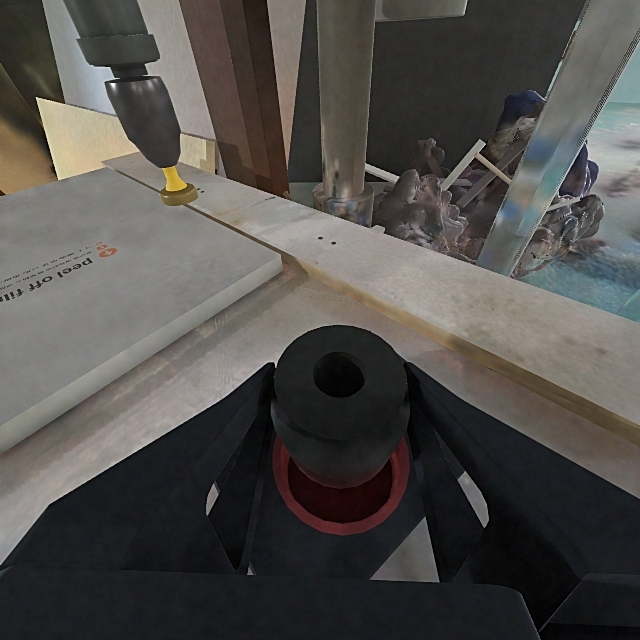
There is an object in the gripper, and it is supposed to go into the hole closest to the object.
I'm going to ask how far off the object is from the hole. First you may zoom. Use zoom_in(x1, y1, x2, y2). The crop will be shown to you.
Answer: zoom_in(230, 280, 500, 550)
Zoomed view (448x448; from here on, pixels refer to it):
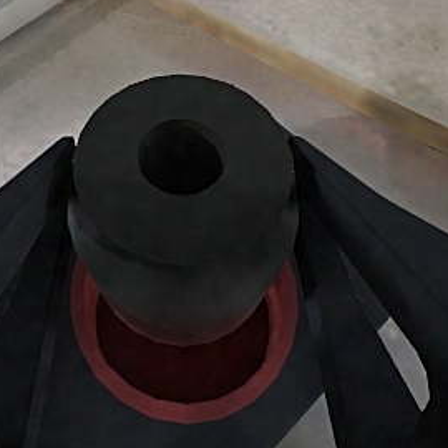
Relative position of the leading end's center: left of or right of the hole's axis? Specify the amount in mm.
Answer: 0.6 mm left
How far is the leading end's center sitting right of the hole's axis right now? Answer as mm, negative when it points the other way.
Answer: -0.6
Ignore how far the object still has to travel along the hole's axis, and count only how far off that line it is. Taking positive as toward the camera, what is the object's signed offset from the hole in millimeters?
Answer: -9.1 mm
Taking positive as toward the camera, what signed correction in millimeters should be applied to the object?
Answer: +9.1 mm
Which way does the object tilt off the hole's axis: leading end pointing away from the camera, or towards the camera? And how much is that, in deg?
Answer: 0°
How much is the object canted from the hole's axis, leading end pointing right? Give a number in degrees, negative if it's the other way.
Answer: 0
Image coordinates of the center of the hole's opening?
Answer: (182,282)
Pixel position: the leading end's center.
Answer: (180,246)
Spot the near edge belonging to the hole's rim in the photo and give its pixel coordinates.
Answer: (180,404)
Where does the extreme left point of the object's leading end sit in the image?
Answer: (93,242)
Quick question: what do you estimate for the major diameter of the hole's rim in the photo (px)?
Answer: 213
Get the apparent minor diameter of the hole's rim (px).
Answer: 198
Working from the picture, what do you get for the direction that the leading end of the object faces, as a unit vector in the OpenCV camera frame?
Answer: [0.05, 0.69, 0.72]
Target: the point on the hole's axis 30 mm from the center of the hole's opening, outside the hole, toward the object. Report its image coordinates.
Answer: (183,233)
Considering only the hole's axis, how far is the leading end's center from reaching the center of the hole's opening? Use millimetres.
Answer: 1.1 mm
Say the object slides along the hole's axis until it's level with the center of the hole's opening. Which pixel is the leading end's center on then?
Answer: (180,248)
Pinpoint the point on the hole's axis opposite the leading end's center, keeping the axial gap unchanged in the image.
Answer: (182,281)
